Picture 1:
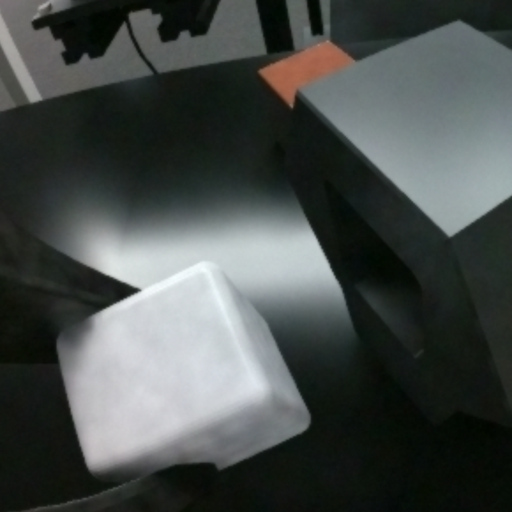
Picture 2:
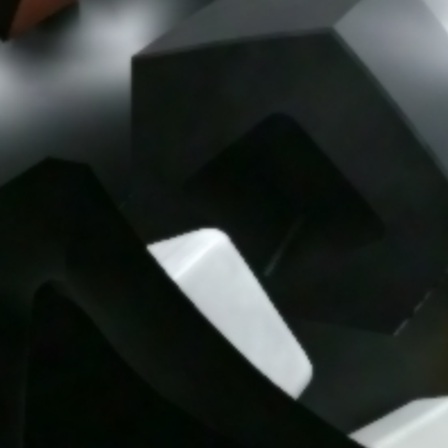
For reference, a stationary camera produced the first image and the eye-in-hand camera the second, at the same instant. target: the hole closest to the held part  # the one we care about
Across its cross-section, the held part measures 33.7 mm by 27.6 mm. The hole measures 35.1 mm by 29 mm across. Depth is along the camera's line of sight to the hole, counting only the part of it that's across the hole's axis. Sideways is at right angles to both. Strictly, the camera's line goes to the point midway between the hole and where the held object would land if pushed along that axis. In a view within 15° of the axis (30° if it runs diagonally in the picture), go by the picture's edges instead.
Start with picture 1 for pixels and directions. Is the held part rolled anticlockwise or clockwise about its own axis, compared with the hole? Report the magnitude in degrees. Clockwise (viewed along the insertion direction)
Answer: clockwise, 8°
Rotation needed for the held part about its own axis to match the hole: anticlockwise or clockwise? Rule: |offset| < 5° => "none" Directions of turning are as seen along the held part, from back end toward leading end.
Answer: anticlockwise
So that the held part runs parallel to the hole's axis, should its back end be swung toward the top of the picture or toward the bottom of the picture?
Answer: down
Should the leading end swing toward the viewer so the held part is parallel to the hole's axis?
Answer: no
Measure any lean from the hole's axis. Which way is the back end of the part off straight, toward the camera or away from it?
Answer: Away from the camera, by 7°.
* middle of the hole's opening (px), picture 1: (375, 278)
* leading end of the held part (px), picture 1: (268, 349)
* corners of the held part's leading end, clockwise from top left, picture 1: (213, 252), (265, 316), (317, 424), (274, 400)
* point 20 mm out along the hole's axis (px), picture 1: (287, 335)
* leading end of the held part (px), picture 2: (210, 305)
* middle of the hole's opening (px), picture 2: (275, 208)
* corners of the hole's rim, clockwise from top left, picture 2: (175, 188), (281, 105), (393, 234), (270, 282)
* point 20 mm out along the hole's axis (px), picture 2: (223, 284)
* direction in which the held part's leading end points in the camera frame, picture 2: [0.56, -0.63, 0.54]
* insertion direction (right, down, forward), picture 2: [0.43, -0.72, 0.55]
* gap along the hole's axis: 24.3 mm
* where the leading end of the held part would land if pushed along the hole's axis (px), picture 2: (275, 209)
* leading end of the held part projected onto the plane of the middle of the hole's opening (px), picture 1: (376, 280)
